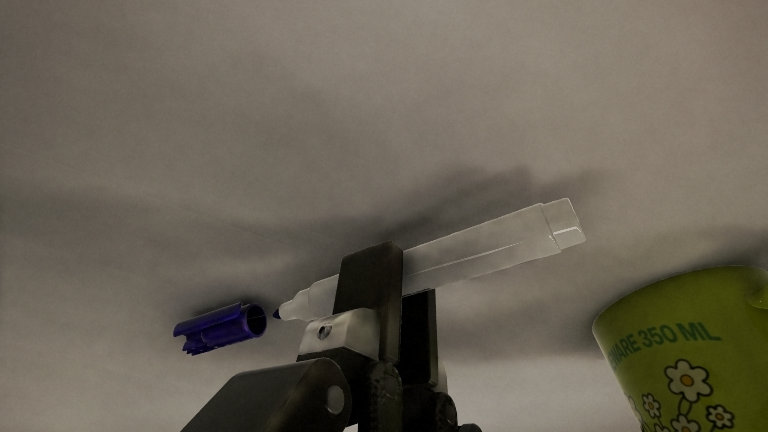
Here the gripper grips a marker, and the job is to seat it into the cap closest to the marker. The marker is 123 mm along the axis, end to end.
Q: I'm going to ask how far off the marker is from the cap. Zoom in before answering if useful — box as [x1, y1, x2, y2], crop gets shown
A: [210, 250, 360, 400]
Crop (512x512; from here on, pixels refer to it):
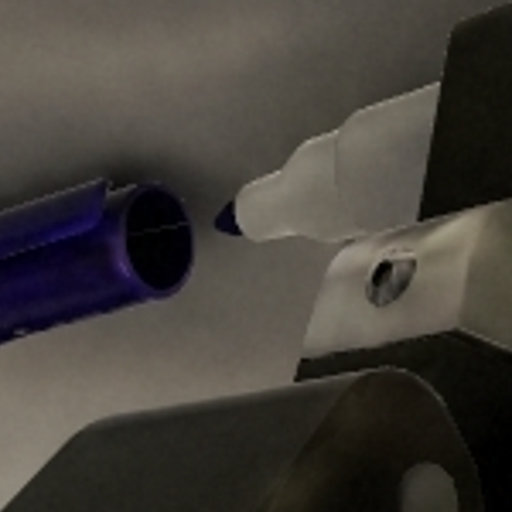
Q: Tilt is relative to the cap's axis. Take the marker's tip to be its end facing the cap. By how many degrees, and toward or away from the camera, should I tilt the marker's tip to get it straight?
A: 14 degrees, toward the camera.
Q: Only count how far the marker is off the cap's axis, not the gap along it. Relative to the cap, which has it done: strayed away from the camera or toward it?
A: toward
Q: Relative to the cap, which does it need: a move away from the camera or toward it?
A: away
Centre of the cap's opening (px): [158, 238]
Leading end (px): [217, 224]
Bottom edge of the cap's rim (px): [168, 288]
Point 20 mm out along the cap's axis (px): [287, 203]
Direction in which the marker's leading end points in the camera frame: [-0.81, 0.35, 0.47]
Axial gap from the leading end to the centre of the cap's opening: 12 mm
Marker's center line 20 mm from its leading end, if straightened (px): [354, 186]
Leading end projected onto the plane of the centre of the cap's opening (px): [136, 246]
